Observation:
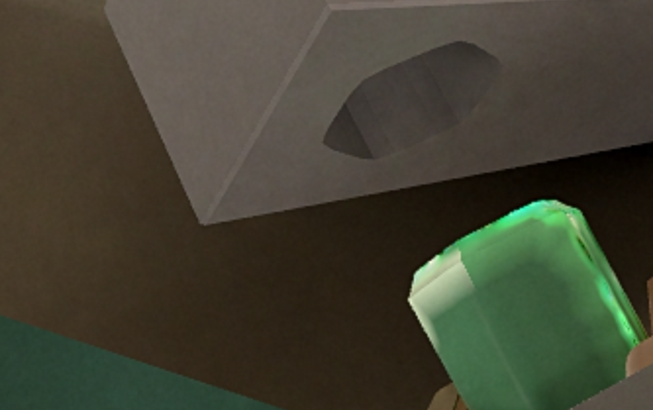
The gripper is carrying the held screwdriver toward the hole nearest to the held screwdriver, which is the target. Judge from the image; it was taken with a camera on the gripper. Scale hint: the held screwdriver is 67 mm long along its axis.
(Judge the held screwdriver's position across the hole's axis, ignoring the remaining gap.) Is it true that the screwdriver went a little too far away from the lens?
Yes

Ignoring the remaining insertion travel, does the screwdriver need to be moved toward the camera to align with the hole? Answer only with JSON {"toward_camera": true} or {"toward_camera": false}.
{"toward_camera": true}

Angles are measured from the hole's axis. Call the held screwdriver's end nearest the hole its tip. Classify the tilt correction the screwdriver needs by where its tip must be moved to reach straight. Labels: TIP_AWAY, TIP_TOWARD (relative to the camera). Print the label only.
TIP_AWAY
